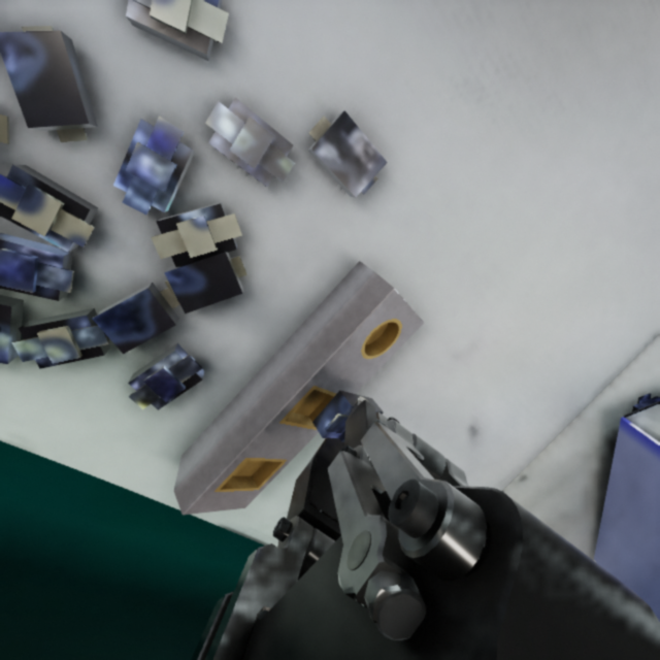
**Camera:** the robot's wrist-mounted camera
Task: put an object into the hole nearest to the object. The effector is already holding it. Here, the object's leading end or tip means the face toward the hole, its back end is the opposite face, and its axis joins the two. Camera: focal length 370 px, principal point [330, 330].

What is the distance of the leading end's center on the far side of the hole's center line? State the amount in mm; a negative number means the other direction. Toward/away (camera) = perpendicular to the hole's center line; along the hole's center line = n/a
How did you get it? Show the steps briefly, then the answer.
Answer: Leading end at [343, 409], hole at [315, 409]
Gap along the axis ≈ 11.6 mm
Pushed straight in, it lands at [329, 391]
Its miss has a component of 5.4 px closer to the camera
Scale that way ≈ 0.99 px/mm
Offset = 5.4 / 0.99 = 5.5 mm
Final answer: -5.5
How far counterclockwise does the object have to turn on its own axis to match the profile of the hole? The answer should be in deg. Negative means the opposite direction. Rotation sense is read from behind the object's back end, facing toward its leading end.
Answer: -7
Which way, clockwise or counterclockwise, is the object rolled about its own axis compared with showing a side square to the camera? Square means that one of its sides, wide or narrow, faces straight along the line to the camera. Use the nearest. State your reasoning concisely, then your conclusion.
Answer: Across its leading end, its midline runs from [330, 424] to [357, 394]
Square to the camera, that would run from [326, 422] to [360, 397]
So it's rolled about 24° counterclockwise
Final answer: Counterclockwise
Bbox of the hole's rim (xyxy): [284, 389, 342, 427]
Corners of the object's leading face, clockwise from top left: [339, 390], [372, 398], [347, 426], [312, 422]
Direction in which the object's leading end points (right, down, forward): [-0.50, -0.60, 0.63]
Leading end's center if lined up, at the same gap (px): [328, 428]
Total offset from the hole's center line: 11.8 mm
